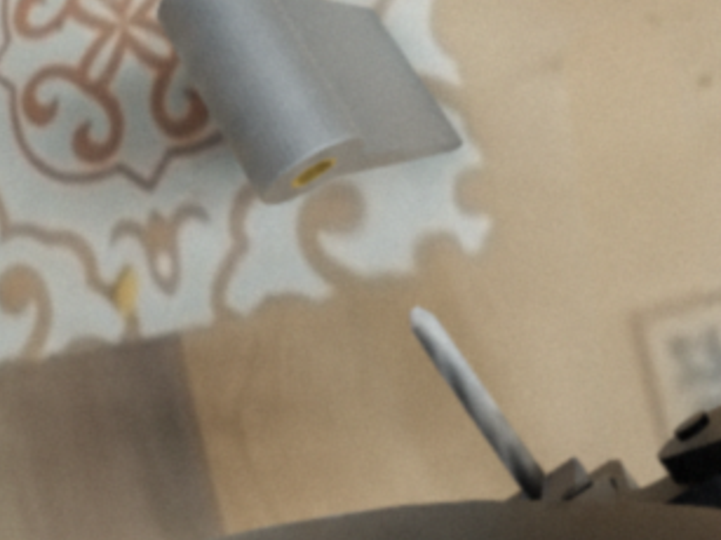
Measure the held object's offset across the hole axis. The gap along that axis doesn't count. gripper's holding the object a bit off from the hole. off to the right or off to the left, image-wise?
to the right
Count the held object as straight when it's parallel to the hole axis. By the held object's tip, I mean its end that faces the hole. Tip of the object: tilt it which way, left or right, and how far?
2° to the right
